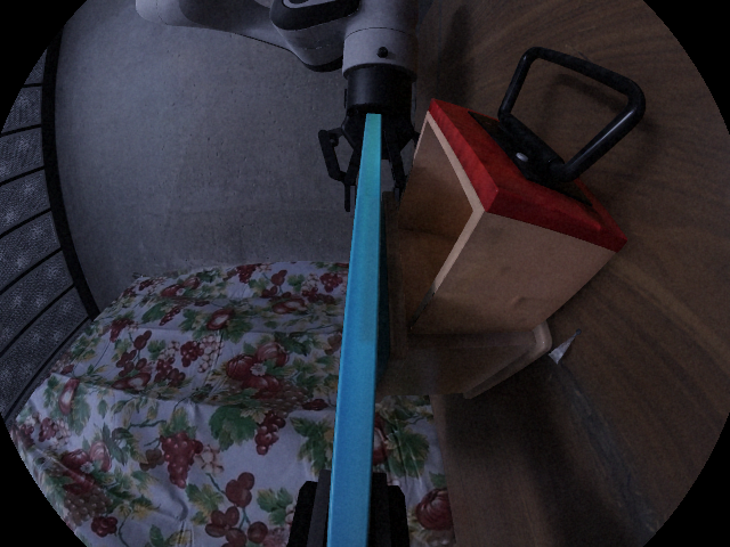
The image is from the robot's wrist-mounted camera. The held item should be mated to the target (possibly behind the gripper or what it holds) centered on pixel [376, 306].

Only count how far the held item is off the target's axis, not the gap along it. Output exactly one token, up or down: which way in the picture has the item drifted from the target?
down
